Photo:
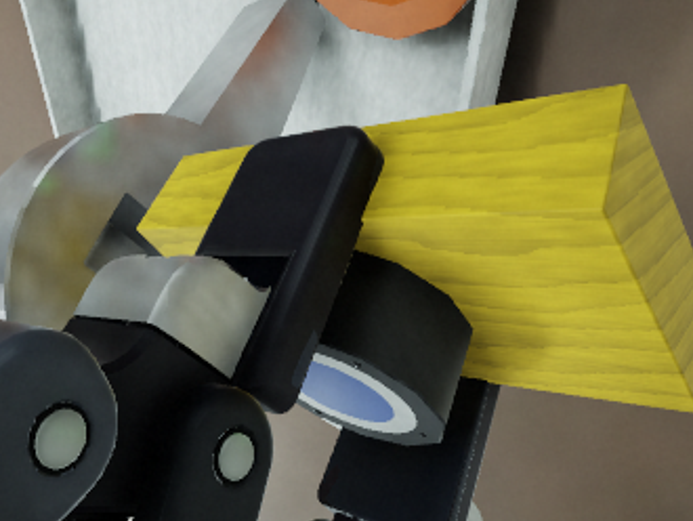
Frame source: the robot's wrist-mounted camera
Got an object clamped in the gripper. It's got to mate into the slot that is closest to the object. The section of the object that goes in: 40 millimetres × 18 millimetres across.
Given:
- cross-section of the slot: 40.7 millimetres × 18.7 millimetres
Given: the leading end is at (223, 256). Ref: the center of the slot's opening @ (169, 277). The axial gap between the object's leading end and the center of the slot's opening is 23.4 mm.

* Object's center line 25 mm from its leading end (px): (322, 256)
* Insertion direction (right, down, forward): [-0.67, 0.12, 0.73]
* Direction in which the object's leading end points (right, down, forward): [-0.70, 0.09, 0.71]
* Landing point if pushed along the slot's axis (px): (155, 258)
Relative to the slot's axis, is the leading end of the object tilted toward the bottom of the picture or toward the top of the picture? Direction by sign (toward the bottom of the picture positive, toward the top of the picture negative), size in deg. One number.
-2
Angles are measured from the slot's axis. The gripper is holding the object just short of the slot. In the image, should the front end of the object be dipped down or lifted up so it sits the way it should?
down
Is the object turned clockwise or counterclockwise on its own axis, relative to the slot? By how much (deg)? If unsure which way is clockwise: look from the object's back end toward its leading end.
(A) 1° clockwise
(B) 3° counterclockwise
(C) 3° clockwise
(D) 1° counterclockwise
C
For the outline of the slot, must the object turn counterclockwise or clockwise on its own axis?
Counterclockwise
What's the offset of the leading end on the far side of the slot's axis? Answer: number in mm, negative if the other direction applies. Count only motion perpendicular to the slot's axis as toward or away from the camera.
-3.9
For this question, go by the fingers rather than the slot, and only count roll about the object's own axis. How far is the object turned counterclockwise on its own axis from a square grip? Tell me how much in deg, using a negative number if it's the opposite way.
-1
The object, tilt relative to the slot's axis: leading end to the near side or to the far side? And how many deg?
2° to the near side
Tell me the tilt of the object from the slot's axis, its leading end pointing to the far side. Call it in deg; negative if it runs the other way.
-2
